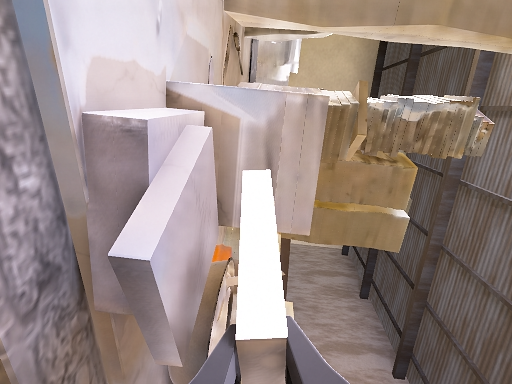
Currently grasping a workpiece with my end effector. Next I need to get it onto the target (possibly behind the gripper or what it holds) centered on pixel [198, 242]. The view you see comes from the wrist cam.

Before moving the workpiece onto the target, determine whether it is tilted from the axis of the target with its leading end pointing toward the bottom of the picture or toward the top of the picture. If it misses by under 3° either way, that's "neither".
down

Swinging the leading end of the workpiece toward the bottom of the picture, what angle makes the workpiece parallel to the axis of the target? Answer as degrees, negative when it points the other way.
-9

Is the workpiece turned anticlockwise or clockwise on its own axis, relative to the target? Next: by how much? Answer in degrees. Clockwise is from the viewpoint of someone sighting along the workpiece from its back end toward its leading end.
clockwise, 6°

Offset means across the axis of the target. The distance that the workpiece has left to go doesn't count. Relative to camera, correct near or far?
Far

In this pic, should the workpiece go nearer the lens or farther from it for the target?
Farther
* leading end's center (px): (247, 298)
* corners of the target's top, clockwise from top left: (212, 119), (218, 234), (183, 369), (150, 261)
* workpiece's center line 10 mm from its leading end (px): (266, 297)
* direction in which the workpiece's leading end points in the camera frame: [-1.00, 0.04, 0.01]
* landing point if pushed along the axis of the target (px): (186, 290)
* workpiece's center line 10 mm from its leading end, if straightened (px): (266, 300)
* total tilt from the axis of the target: 9°
